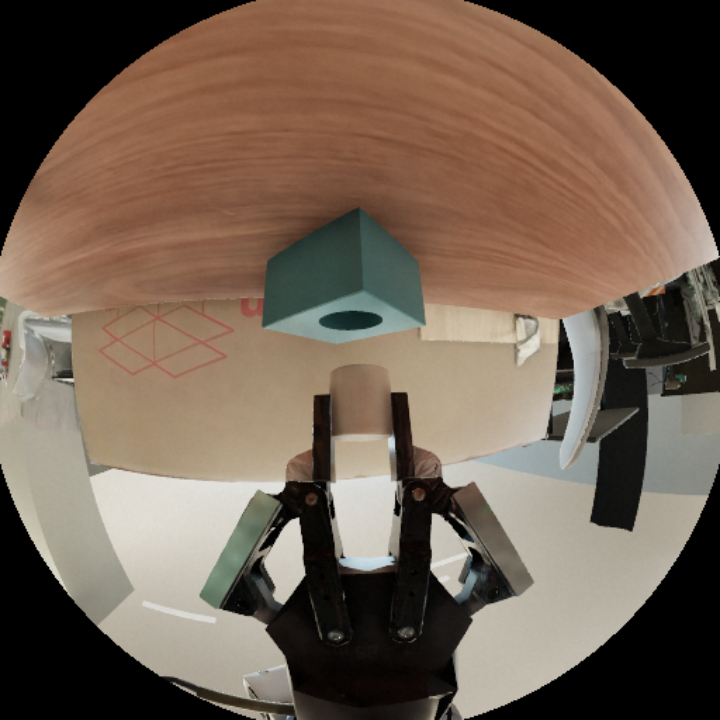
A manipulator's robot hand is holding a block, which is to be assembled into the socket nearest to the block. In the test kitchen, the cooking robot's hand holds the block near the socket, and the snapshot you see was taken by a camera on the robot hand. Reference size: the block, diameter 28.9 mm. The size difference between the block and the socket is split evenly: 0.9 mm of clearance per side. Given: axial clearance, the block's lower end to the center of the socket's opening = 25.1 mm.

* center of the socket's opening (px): x=350, y=321
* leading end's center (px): x=359, y=375
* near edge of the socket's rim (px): x=349, y=310
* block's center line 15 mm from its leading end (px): x=360, y=406
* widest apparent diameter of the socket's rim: 64 px
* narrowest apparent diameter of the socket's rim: 19 px
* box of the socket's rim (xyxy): [318, 310, 382, 330]
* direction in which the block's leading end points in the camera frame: [-0.03, -0.92, 0.40]
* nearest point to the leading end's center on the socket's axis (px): x=352, y=374
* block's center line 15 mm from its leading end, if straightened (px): x=360, y=407
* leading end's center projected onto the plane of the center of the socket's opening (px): x=357, y=323

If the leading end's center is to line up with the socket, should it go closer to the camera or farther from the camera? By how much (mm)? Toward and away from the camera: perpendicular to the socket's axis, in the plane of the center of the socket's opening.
Hard to tell from this view: somewhere between 10.0 mm closer and 0.0 mm. I'd look again from closer, or from another side.

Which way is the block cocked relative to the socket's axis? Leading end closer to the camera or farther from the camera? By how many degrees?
15° farther

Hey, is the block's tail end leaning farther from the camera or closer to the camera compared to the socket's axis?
closer

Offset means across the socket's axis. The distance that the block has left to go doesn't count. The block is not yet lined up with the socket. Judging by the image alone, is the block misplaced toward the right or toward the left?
Toward the right

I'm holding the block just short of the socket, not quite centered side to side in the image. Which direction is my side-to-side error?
Rightward.

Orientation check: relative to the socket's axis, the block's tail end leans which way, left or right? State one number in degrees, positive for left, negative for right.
0
